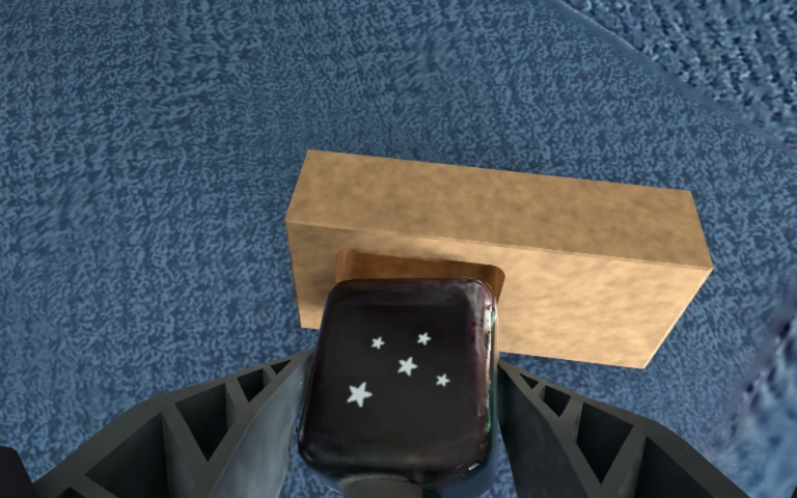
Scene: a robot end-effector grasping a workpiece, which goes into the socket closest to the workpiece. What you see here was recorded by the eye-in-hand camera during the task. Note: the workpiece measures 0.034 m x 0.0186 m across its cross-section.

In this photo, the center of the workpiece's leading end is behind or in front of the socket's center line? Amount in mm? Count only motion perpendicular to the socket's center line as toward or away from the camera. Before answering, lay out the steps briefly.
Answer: Leading end at [415, 301], socket at [417, 286]
Gap along the axis ≈ 3.8 mm
Pushed straight in, it lands at [417, 286]
Its miss has a component of 0.1 px away from the viewer
Scale that way ≈ 2.9 px/mm
Offset = 0.1 / 2.9 = 0.0 mm
Answer: 0.0 mm
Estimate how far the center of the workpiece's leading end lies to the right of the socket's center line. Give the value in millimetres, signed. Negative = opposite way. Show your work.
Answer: Leading end at [415, 301], socket at [417, 286]
Gap along the axis ≈ 3.8 mm
Pushed straight in, it lands at [417, 286]
Its miss has a component of 0.3 px to the left
Scale that way ≈ 4.72 px/mm
Offset = 0.3 / 4.72 = 0.1 mm
Answer: -0.1
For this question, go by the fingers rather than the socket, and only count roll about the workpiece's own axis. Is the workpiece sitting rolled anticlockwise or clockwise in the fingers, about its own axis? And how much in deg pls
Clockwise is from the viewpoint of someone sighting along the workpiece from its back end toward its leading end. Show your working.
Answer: Across its leading end, its midline runs from [340, 301] to [495, 300]
Square in the fingers, that would run from [337, 292] to [494, 309]
So it's rolled about 12° anticlockwise
Answer: 12 degrees anticlockwise
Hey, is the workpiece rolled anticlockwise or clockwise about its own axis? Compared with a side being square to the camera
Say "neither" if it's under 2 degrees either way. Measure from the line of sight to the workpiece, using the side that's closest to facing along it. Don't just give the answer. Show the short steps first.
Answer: Across its leading end, its midline runs from [340, 301] to [495, 300]
Square to the camera, that would run from [337, 292] to [494, 310]
So it's rolled about 13° anticlockwise
Answer: Anticlockwise
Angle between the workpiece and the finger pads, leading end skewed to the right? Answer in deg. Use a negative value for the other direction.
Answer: +4
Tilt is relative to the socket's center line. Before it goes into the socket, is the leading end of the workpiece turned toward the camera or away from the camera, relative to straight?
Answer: toward
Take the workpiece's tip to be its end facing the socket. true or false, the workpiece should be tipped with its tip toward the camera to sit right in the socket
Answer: false
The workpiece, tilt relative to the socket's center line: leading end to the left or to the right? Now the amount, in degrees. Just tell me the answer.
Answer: 0 degrees
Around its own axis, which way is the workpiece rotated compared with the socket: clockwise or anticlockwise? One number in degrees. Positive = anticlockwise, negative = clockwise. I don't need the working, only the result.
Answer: +13
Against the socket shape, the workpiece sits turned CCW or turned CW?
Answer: CCW
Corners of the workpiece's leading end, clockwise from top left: [328, 277], [491, 275], [497, 323], [350, 322]
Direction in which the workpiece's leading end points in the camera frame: [0.11, -0.81, 0.58]
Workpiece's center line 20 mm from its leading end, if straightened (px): [404, 387]
